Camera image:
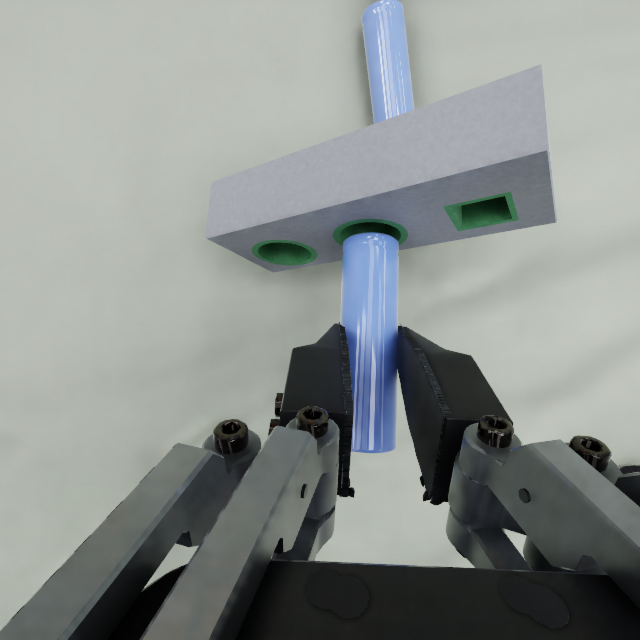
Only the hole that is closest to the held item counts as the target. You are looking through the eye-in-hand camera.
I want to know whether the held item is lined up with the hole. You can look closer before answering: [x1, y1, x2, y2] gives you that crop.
[220, 220, 500, 500]
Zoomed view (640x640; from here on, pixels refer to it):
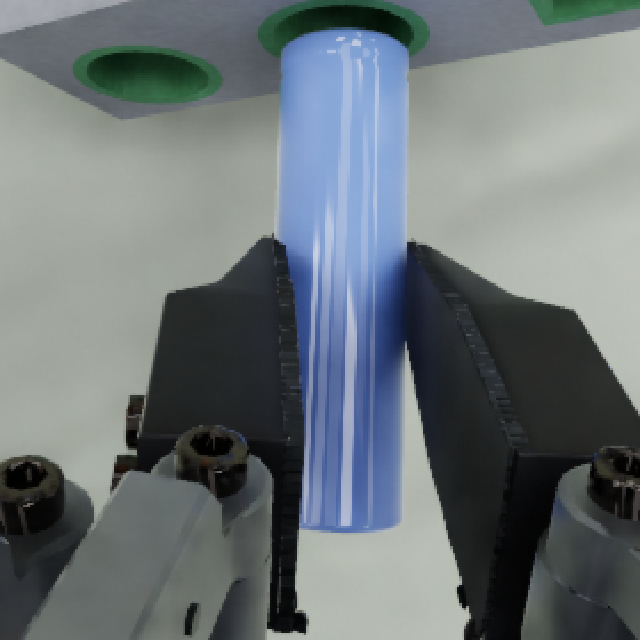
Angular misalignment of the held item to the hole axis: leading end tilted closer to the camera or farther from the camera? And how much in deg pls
4° closer
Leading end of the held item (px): (344, 48)
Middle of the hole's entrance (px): (342, 37)
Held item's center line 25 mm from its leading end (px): (340, 222)
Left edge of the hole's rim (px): (273, 37)
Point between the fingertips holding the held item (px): (335, 255)
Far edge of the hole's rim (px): (342, 65)
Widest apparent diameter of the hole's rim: 140 px
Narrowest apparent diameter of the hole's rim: 60 px
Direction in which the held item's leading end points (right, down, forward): [0.04, -0.99, 0.16]
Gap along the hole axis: 2.9 mm
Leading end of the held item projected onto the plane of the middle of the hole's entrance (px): (344, 29)
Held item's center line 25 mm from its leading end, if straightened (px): (340, 219)
